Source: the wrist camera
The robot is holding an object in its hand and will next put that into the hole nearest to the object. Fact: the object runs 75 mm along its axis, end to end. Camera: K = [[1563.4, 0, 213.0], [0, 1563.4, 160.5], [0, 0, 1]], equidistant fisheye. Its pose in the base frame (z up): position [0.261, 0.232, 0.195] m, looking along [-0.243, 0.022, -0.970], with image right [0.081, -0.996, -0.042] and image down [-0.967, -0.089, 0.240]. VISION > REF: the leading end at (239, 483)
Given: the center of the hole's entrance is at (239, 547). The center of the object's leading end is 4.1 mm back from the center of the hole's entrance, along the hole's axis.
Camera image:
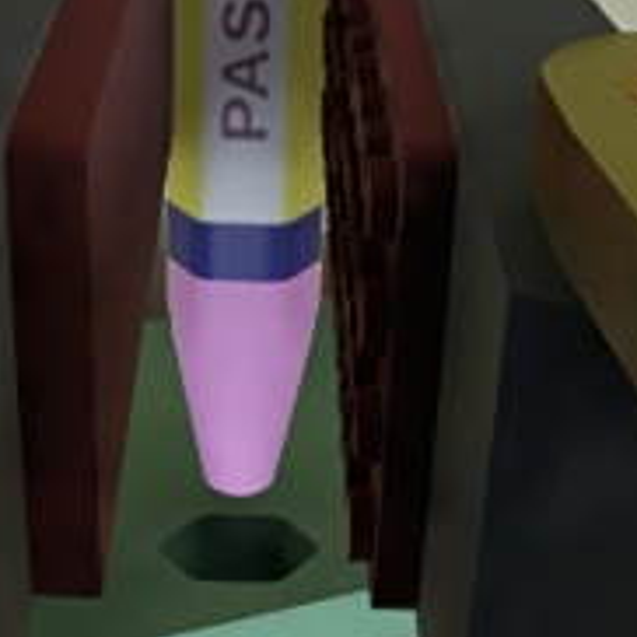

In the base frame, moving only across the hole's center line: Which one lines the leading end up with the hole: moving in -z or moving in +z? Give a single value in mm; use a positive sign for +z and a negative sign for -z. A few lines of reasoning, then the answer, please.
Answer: Move right ≈ 0.1 mm, along [0.08, -1.00, -0.02]
Move away from the camera ≈ -3.1 mm, along [0.00, 0.02, -1.00]
z: 0.1 × -0.02 + -3.1 × -1.0 = 3.1 mm
Answer: 3.1
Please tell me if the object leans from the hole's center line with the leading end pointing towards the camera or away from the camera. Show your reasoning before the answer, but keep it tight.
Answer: Leading end at (239, 483)
30 mm back along its center line: (246, 117)
If it were straight, that would be at (240, 110)
The difference has a component of 6.6 px towards the camera
At about 2.92 px/mm, that's 6.6 / 2.92 = 2.3 mm
Its rear end leans asin(2.3 / 30) = 4° that way, so its leading end points away from the camera
Answer: Away
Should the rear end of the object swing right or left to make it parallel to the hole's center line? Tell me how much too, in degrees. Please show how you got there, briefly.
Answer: Leading end at (239, 483)
30 mm back along its center line: (246, 117)
If it were straight, that would be at (240, 110)
The difference has a component of 5.9 px right
At about 13.84 px/mm, that's 5.9 / 13.84 = 0.4 mm
Its rear end leans asin(0.4 / 30) = 1° that way, so its leading end points left
Answer: Left, 1 deg
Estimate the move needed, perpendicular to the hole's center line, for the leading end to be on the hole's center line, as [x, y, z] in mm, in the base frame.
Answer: [0.0, -0.1, 3.1]
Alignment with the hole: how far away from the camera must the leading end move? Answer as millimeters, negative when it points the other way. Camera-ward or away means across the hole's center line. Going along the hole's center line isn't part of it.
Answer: -3.1
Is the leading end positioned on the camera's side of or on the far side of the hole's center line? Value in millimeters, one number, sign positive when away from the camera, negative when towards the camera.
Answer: 3.1
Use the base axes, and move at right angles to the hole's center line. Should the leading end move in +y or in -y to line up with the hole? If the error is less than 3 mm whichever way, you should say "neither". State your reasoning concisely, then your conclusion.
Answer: Move right ≈ 0.1 mm, along [0.08, -1.00, -0.02]
Move away from the camera ≈ -3.1 mm, along [0.00, 0.02, -1.00]
y: 0.1 × -1.0 + -3.1 × 0.02 = -0.2 mm
Answer: neither
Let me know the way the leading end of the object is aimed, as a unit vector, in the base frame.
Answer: [-1.00, -0.07, -0.07]
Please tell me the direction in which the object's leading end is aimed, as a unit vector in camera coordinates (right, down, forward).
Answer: [-0.01, 0.95, 0.31]
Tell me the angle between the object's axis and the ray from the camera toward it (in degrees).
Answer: 60 deg
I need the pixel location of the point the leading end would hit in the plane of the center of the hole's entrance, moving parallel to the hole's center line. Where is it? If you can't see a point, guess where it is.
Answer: (238, 529)
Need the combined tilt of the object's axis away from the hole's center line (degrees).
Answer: 4 deg
